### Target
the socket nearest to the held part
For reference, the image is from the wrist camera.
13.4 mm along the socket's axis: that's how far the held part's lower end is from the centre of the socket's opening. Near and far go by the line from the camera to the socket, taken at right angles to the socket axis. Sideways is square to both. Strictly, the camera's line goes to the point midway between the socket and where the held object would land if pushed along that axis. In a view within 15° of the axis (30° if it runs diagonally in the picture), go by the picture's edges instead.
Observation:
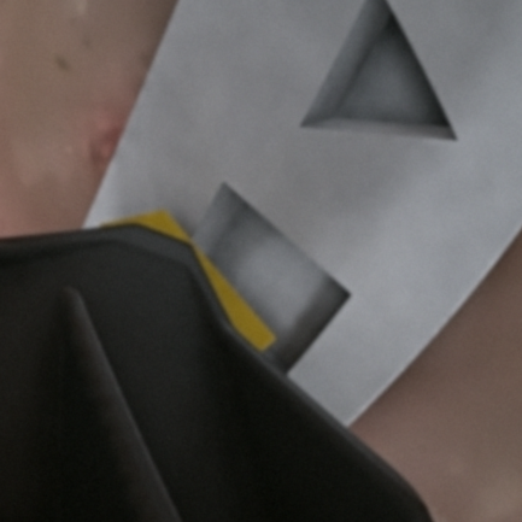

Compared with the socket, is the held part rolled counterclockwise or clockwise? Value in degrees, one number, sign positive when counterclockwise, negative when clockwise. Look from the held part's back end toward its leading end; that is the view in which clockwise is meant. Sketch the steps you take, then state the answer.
Across its leading end, its midline runs from [118, 261] to [219, 385]
Matched to the socket, that would run from [112, 268] to [227, 378]
So it's rolled about 8° clockwise
Answer: -8
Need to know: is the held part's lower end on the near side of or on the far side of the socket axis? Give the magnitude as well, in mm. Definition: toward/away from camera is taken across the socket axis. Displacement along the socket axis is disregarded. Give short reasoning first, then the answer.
Leading end at [167, 322], socket at [245, 296]
Gap along the axis ≈ 13.4 mm
Pushed straight in, it lands at [211, 301]
Its miss has a component of 32.3 px to the far side
Scale that way ≈ 3.7 px/mm
Offset = 32.3 / 3.7 = 8.7 mm
Answer: far side, 8.7 mm
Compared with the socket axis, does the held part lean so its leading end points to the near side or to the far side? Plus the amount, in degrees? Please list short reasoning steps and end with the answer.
If it were straight, the held part would be seen about 48° from end-on
It's seen about 37° from end-on
Its back end leans 48 - 37 = 11° to the near side, so its leading end points to the far side
Answer: far side, 11°
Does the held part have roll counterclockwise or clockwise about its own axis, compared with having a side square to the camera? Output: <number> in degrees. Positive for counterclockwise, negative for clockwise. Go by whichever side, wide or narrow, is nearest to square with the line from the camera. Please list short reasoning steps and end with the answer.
Across its leading end, its midline runs from [118, 261] to [219, 385]
Square to the camera, that would run from [130, 250] to [205, 394]
So it's rolled about 14° counterclockwise
Answer: +14
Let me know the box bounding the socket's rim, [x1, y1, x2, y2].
[159, 180, 352, 401]
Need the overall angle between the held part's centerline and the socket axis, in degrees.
11°
